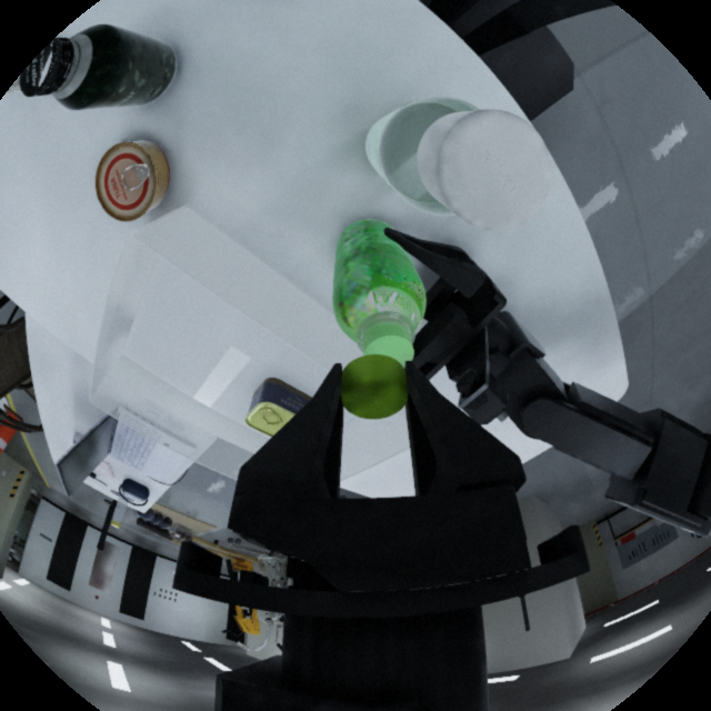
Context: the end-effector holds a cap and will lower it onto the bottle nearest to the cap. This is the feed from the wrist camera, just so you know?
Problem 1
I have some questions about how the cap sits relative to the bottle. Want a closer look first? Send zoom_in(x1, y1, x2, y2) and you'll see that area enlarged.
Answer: zoom_in(300, 290, 460, 450)
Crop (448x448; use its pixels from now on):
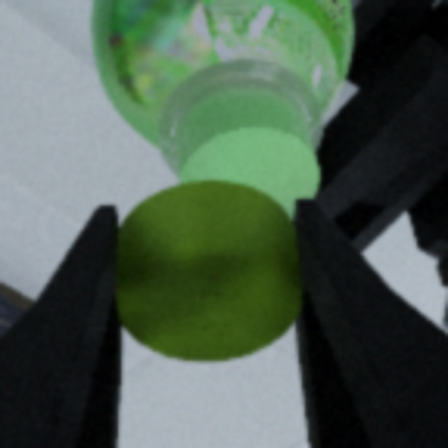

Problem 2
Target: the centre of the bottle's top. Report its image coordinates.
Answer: [249, 184]

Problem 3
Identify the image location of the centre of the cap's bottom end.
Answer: [206, 247]

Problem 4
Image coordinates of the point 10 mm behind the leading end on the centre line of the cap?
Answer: [209, 293]

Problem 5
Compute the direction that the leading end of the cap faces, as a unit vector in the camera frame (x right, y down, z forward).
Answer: [-0.01, -0.67, 0.74]

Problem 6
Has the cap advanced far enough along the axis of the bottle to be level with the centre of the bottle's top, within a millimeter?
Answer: No

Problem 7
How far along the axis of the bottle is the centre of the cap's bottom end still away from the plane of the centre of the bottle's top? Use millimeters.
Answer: 15.4 mm

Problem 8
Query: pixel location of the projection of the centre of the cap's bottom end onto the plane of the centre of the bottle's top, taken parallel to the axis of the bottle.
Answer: [200, 186]
